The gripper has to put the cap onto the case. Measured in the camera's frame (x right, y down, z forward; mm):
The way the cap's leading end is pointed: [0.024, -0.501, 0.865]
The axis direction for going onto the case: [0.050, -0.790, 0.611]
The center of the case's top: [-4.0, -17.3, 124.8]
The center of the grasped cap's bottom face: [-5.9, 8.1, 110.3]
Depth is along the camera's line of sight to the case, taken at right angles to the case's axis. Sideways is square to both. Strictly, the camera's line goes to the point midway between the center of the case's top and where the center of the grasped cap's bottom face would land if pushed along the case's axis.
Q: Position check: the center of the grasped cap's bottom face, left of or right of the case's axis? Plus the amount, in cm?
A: left, 0.01 cm

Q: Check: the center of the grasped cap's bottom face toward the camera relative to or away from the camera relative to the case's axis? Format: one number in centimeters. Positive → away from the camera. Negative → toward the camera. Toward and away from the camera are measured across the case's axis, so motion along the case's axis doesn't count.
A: 0.41

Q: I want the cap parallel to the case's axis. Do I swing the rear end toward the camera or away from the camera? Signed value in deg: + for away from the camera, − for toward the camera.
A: 22
